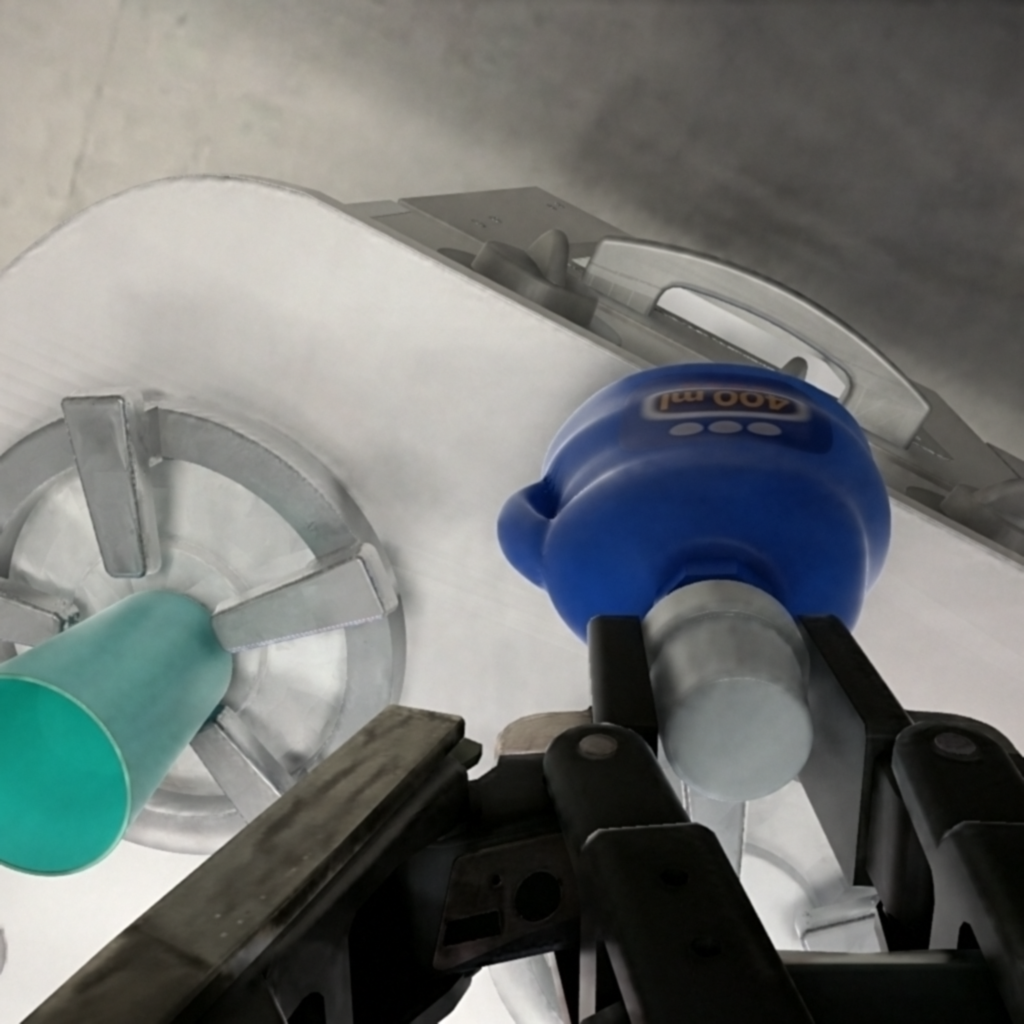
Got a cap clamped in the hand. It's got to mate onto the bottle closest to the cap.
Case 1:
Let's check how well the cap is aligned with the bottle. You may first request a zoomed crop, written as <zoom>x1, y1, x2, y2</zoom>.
<zoom>570, 510, 830, 770</zoom>
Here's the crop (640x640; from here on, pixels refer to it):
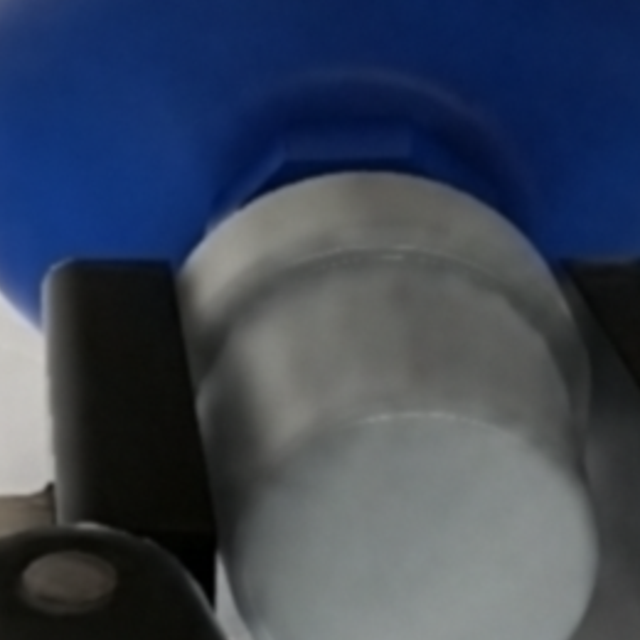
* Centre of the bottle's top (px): (355, 297)
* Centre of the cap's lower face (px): (358, 362)
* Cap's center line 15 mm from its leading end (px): (391, 485)
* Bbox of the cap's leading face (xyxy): [150, 169, 569, 545]
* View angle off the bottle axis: 22°
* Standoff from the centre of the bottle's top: 10.4 mm
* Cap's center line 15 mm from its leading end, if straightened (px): (357, 471)
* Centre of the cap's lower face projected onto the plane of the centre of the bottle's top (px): (359, 296)

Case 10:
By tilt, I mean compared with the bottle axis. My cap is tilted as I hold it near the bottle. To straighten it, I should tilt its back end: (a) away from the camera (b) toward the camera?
b

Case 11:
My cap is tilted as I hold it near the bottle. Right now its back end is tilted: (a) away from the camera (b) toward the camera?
a
